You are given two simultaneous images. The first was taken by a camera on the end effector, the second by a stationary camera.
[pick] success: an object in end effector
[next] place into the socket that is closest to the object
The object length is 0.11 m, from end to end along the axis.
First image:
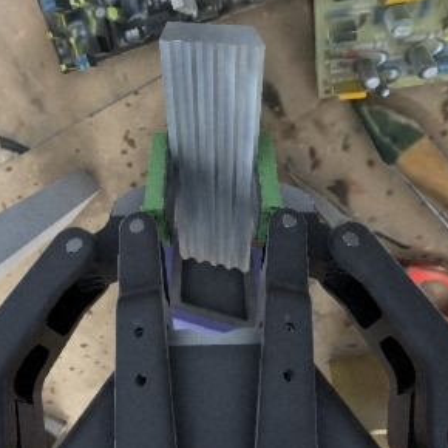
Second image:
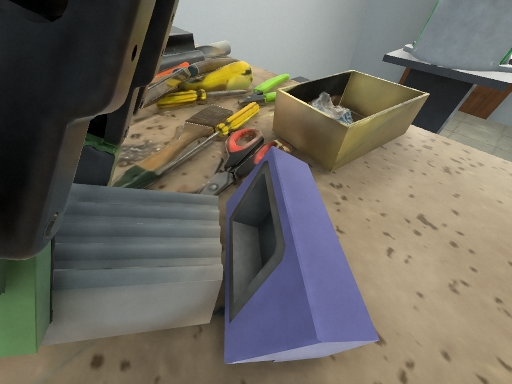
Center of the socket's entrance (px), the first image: (212, 278)
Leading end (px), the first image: (212, 241)
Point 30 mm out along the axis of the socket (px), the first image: (212, 254)
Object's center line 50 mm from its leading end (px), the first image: (211, 166)
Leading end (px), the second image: (214, 254)
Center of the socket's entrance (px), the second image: (250, 232)
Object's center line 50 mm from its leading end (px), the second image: (56, 257)
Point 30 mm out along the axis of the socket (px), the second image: (172, 212)
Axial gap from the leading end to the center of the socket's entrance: 8 mm
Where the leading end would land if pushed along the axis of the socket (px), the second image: (231, 258)
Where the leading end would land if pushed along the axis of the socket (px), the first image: (212, 248)
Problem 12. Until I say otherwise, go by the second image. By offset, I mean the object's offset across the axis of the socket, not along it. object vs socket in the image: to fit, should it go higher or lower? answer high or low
high
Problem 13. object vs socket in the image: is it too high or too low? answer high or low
low
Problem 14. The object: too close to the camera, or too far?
Too far
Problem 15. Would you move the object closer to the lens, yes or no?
Yes
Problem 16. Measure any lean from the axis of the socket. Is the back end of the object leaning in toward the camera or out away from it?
away
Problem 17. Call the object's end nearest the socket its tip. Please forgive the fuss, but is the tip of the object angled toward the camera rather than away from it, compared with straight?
Yes
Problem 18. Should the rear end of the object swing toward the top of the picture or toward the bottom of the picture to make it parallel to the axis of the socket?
Up
